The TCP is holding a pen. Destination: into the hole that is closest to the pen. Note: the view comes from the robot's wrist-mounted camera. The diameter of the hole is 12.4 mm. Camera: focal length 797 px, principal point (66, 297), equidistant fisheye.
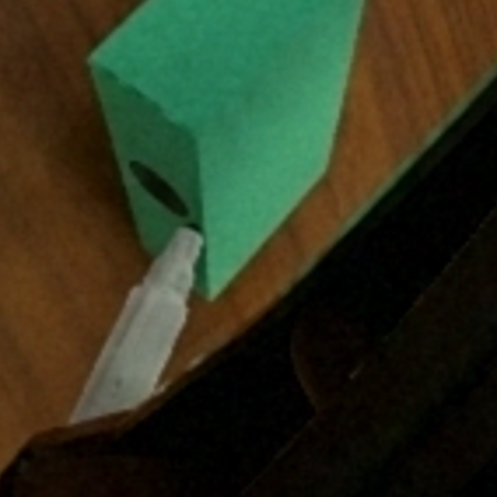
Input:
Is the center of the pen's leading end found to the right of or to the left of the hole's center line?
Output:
Right

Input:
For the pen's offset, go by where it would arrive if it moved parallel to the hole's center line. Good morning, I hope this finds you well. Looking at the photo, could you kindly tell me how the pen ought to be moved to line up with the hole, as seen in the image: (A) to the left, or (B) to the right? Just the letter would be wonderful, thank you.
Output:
A

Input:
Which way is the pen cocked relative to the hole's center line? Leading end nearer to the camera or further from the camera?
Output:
Further

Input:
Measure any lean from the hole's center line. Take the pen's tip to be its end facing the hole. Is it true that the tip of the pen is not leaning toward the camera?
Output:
Yes

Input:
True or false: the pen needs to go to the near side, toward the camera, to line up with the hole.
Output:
False

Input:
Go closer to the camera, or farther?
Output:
Farther.

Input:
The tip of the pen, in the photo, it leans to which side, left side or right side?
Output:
left

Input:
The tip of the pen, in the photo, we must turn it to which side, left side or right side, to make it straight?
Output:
right
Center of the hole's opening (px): (158, 188)
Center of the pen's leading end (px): (195, 224)
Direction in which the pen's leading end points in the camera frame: [0.43, -0.85, 0.29]
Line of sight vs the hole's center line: 75°
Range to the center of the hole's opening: 14.4 cm
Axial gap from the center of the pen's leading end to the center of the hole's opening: 2.4 mm
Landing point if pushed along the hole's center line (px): (204, 213)
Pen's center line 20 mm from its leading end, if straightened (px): (115, 310)
